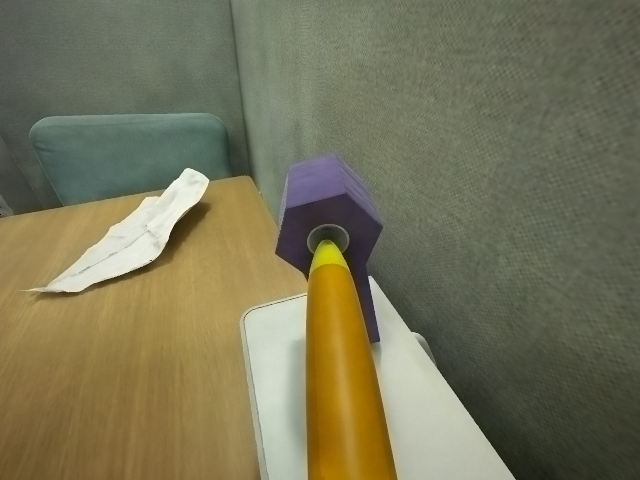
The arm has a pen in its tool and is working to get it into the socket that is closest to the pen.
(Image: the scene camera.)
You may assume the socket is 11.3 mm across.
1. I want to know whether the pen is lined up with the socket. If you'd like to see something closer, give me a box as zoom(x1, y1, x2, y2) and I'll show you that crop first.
zoom(240, 180, 420, 360)
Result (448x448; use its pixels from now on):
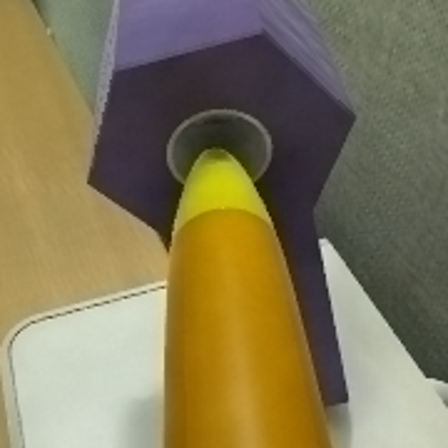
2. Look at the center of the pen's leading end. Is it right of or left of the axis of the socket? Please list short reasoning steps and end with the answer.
Leading end at (214, 162), socket at (219, 153)
Gap along the axis ≈ 0.9 mm
Pushed straight in, it lands at (214, 157)
Its miss has a component of 5.7 px left
Scale that way ≈ 8.43 px/mm
Offset = 5.7 / 8.43 = 0.7 mm
Answer: left
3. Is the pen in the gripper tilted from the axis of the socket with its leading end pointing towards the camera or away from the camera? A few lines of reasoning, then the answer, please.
Leading end at (214, 162)
30 mm back along its center line: (239, 360)
If it were straight, that would be at (240, 377)
The difference has a component of 16.2 px towards the camera
At about 7.46 px/mm, that's 16.2 / 7.46 = 2.2 mm
Its back end leans asin(2.2 / 30) = 4° that way, so its leading end points away from the camera
Answer: away
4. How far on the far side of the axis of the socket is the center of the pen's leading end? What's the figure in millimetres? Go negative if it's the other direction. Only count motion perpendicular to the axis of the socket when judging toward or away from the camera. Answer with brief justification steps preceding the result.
Leading end at (214, 162), socket at (219, 153)
Gap along the axis ≈ 0.9 mm
Pushed straight in, it lands at (214, 157)
Its miss has a component of 3.5 px away from the camera
Scale that way ≈ 6.73 px/mm
Offset = 3.5 / 6.73 = 0.5 mm
Answer: 0.5
